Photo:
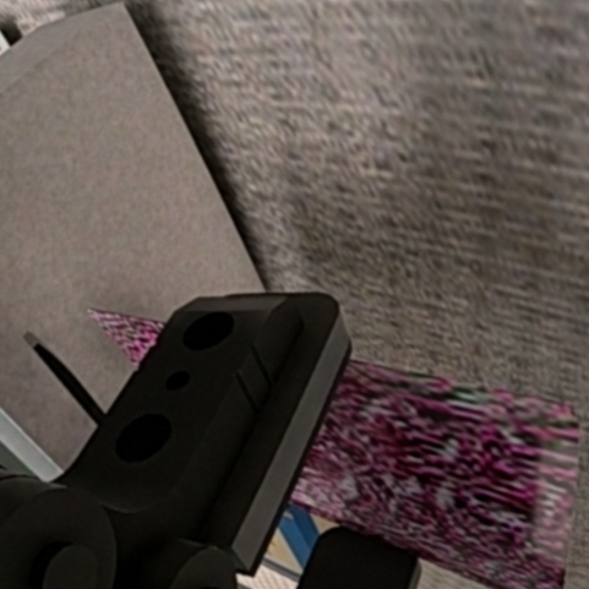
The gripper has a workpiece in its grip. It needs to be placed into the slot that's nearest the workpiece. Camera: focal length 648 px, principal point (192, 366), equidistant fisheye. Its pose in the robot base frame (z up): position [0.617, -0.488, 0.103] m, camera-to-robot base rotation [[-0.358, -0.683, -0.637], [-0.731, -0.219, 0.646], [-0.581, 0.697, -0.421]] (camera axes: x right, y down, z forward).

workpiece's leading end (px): (157, 398)
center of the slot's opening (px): (108, 428)
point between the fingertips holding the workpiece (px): (333, 463)
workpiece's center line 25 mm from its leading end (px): (244, 429)
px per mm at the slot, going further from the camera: 3.2
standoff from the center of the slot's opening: 10.8 mm
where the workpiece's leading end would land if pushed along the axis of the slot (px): (124, 385)
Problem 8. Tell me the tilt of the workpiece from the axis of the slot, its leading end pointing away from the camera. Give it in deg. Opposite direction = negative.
4
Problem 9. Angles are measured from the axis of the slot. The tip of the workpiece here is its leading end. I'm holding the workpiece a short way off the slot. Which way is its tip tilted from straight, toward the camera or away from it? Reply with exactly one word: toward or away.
away
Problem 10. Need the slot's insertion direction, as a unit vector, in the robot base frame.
[0.00, 1.00, 0.00]
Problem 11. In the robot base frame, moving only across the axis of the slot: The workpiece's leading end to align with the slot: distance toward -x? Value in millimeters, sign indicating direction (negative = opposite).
4.9
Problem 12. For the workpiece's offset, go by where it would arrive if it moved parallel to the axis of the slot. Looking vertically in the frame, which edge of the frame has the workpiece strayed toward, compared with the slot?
The top edge
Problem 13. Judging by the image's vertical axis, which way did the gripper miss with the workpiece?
Up
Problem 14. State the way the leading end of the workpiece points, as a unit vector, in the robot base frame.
[-0.06, 1.00, -0.03]
